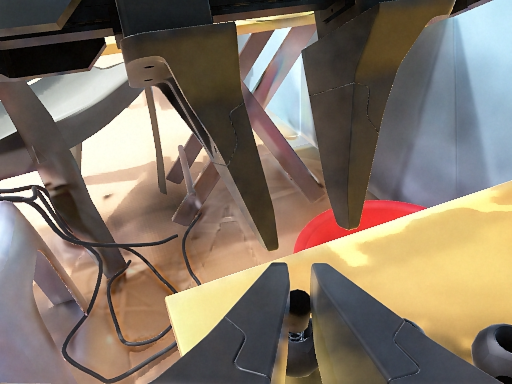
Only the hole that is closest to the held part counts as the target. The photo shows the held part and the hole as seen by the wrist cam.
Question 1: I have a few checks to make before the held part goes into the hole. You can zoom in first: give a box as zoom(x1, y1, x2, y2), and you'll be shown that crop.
zoom(240, 250, 360, 370)
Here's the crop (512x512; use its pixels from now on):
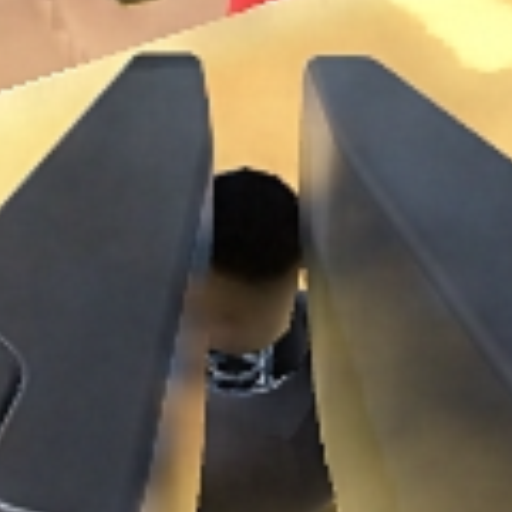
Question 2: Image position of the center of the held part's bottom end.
[235, 301]
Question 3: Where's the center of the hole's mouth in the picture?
[236, 333]
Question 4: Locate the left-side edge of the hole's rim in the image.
[168, 334]
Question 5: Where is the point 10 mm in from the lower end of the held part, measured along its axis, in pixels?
[245, 239]
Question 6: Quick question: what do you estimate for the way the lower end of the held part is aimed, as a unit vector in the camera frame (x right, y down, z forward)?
[0.01, 0.62, 0.78]
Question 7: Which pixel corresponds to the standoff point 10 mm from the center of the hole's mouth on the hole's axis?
[232, 229]
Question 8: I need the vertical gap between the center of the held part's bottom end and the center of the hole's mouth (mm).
3.0 mm
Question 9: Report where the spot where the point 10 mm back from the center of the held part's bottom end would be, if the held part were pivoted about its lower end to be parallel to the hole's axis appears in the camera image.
[231, 194]
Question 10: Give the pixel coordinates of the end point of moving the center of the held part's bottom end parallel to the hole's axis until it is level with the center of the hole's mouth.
[236, 330]
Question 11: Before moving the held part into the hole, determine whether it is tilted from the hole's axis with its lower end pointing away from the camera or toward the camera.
away
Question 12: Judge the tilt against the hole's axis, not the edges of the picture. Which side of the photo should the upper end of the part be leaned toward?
The left.
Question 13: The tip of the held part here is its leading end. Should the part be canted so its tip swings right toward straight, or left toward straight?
Right
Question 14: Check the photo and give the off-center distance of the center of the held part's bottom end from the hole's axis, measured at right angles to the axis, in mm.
0.2 mm
